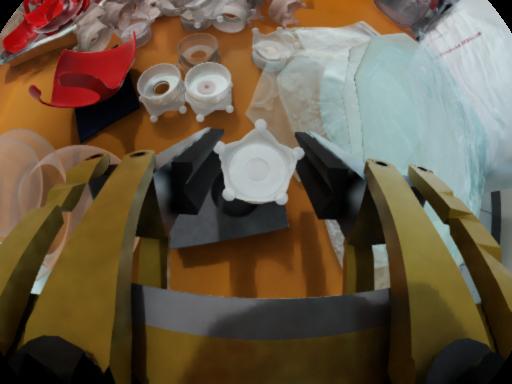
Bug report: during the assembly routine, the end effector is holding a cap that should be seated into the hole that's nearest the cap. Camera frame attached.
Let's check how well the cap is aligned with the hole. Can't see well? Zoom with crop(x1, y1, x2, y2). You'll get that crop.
crop(190, 110, 340, 260)
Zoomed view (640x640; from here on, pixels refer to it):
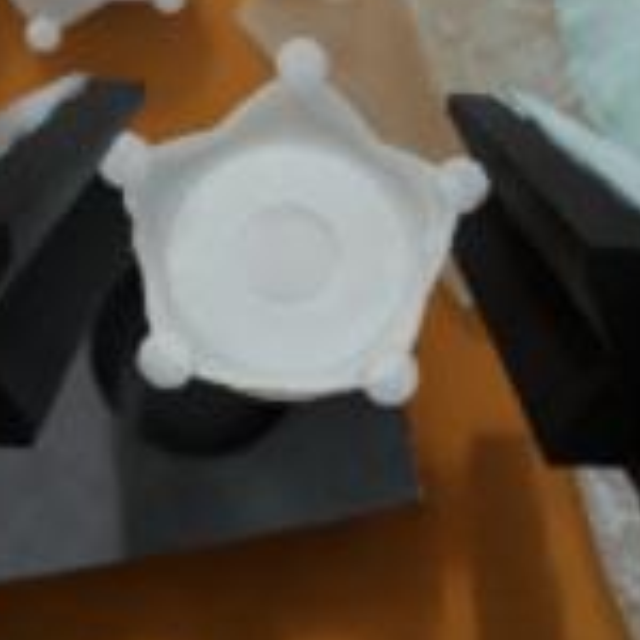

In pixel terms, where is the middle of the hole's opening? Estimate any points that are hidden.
x=204, y=341

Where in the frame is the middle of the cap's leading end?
x=286, y=282

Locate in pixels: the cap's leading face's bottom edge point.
x=286, y=401

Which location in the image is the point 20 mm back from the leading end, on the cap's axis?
x=288, y=243

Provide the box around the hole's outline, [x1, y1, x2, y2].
[88, 229, 318, 458]

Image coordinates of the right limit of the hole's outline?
x=319, y=344

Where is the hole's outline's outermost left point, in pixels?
x=88, y=339

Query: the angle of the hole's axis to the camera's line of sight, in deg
9

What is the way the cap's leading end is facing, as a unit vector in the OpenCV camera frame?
[-0.01, 0.21, 0.98]

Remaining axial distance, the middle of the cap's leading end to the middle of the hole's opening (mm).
Unclear when looking along the axis: about 7 to 23 mm. A look from the side would settle it.

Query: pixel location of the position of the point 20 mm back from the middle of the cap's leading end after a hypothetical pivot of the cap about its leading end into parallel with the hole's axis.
x=311, y=254

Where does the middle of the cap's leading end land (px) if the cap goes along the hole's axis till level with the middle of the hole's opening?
x=276, y=294

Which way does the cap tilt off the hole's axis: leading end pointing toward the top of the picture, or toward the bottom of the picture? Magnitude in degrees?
5° down

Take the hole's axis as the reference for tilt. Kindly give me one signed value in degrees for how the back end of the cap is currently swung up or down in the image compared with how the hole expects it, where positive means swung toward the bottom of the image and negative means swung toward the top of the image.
-5°

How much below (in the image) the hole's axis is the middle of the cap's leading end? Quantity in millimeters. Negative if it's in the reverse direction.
-8.5

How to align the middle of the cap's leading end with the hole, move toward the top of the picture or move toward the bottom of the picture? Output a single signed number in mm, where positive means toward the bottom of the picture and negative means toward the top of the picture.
8.5

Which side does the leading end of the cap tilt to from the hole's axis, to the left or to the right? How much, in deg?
9° right

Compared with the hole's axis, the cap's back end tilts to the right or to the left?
Left

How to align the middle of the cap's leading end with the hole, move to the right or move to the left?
Left

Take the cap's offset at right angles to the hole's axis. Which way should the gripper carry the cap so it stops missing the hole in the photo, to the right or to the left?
It should carry it to the left.

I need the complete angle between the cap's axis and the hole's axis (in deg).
10
